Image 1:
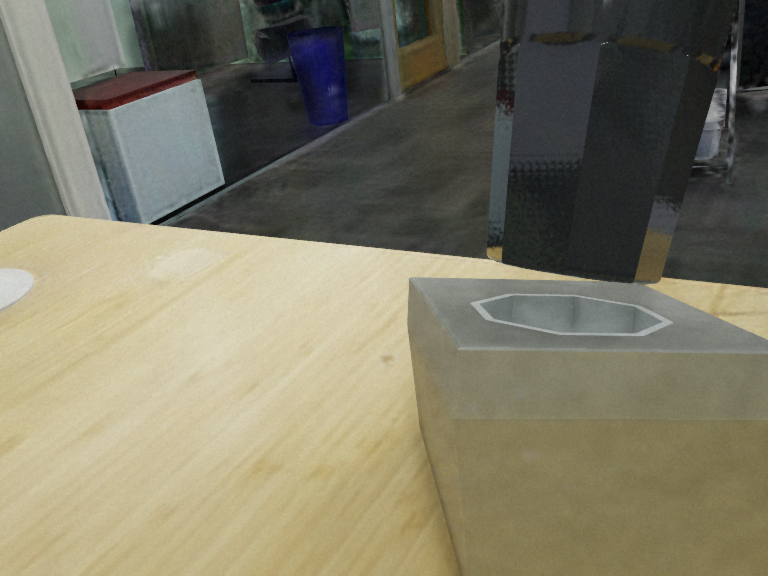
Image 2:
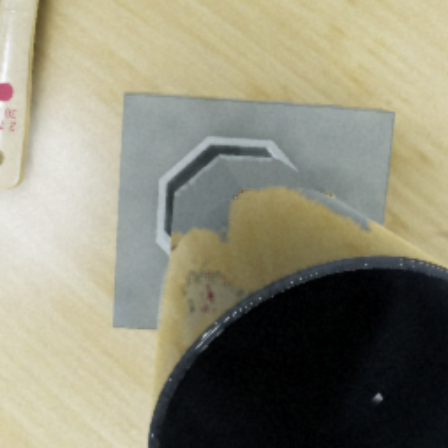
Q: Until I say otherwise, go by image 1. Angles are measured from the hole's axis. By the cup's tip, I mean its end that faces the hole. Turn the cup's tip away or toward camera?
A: away

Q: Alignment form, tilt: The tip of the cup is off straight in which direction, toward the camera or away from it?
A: The tip is off straight by 5° toward the camera.

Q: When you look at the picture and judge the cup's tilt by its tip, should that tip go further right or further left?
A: The tip should go further right.

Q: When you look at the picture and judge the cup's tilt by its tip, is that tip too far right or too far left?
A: The tip is too far left.
